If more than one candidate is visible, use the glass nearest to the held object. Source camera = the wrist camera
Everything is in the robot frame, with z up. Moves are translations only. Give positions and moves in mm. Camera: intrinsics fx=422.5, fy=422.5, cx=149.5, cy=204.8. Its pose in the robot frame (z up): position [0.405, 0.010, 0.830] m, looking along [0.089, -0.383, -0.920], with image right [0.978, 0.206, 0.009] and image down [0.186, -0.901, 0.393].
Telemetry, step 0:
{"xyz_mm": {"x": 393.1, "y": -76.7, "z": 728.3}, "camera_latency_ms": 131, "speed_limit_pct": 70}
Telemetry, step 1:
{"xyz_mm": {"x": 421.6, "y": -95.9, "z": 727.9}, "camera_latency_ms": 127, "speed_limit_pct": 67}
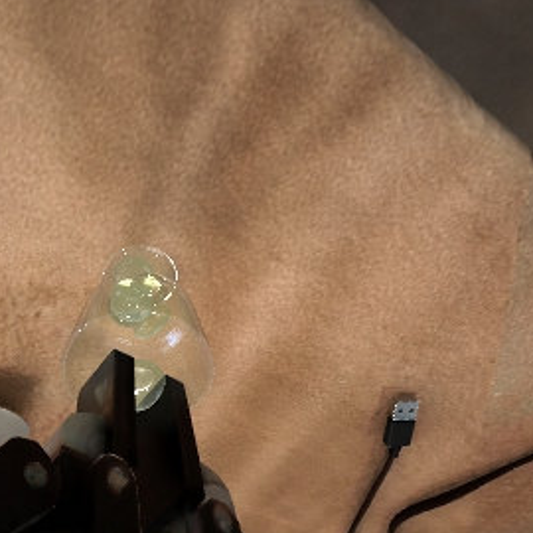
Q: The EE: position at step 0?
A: {"x": 393.1, "y": -76.7, "z": 728.3}
